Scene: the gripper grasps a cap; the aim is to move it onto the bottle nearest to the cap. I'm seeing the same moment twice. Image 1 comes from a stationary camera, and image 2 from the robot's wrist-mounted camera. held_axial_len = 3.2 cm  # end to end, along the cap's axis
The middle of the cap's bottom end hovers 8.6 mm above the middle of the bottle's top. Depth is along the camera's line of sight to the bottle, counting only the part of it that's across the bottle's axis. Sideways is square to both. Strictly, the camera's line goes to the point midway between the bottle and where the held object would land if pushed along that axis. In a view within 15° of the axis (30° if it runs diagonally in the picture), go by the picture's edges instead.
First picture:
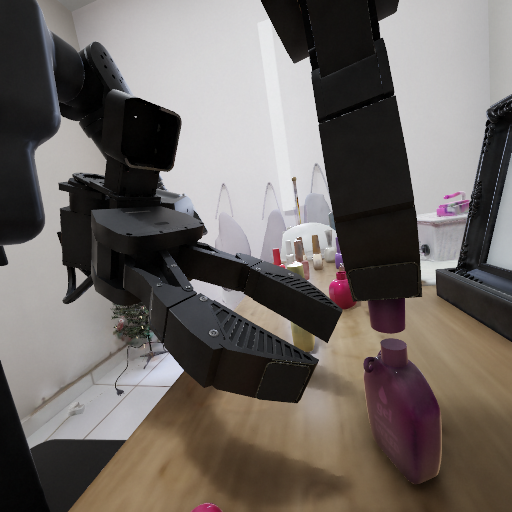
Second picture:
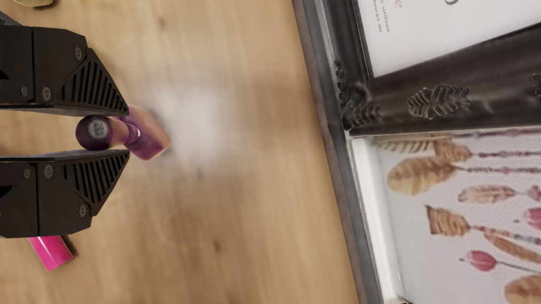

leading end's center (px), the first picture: (387, 327)
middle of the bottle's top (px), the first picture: (393, 344)
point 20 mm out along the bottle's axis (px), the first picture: (390, 305)
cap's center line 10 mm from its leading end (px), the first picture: (386, 307)
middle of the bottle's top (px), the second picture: (123, 133)
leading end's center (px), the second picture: (115, 133)
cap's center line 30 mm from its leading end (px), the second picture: (94, 133)
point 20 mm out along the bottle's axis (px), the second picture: (111, 134)
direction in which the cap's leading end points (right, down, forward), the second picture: [-0.05, -0.04, 1.00]
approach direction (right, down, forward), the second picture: [-0.04, -0.06, 1.00]
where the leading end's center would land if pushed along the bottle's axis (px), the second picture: (120, 133)
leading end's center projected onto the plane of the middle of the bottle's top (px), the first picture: (388, 343)
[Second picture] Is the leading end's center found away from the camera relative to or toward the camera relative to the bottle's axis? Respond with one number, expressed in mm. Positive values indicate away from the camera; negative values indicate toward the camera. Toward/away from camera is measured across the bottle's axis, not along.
1.9
